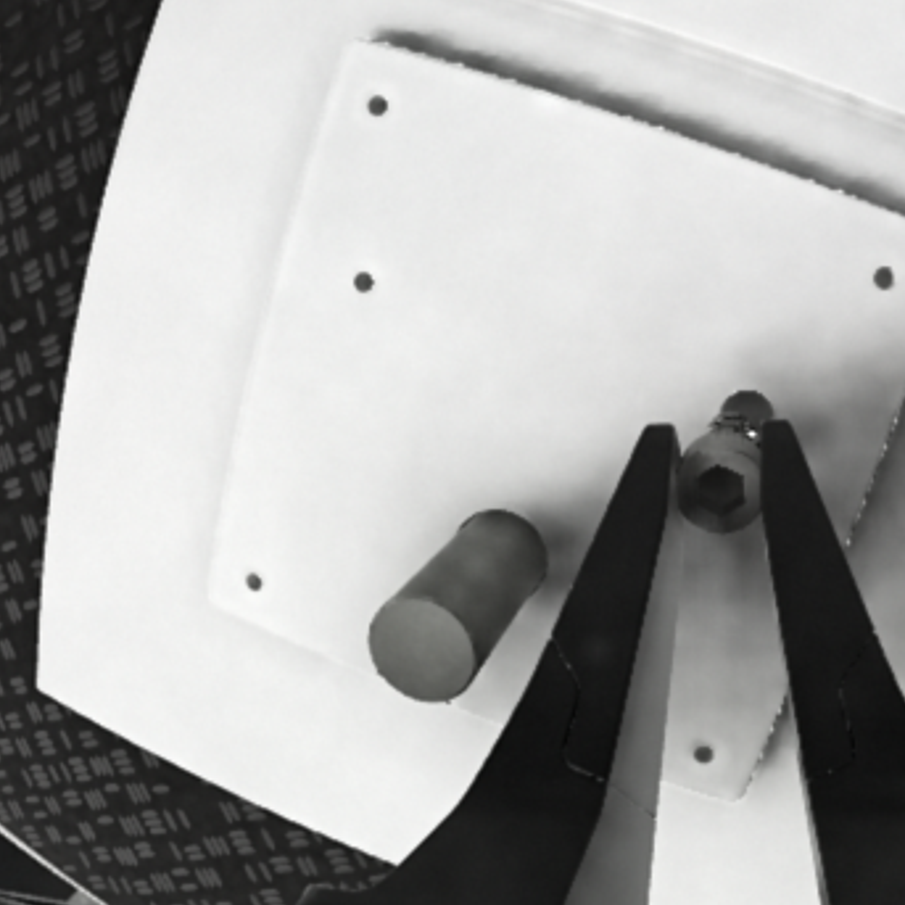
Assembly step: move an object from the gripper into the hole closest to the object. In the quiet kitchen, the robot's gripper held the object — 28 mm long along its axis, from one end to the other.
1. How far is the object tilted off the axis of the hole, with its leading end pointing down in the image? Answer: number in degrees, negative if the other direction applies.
-5
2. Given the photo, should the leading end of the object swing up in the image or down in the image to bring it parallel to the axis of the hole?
down
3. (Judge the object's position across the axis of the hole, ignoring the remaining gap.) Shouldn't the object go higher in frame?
Yes
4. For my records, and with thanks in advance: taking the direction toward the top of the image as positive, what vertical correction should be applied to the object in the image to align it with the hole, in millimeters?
+2.8 mm
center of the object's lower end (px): (730, 434)
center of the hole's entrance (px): (747, 417)
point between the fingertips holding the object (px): (712, 437)
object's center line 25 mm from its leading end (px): (721, 483)
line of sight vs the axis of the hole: 10°
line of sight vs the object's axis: 16°
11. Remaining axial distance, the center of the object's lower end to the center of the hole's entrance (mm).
Unclear from nearly end-on: roughly 0 to 11 mm. A side view would help.
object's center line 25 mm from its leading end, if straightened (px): (724, 469)
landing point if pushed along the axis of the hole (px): (731, 434)
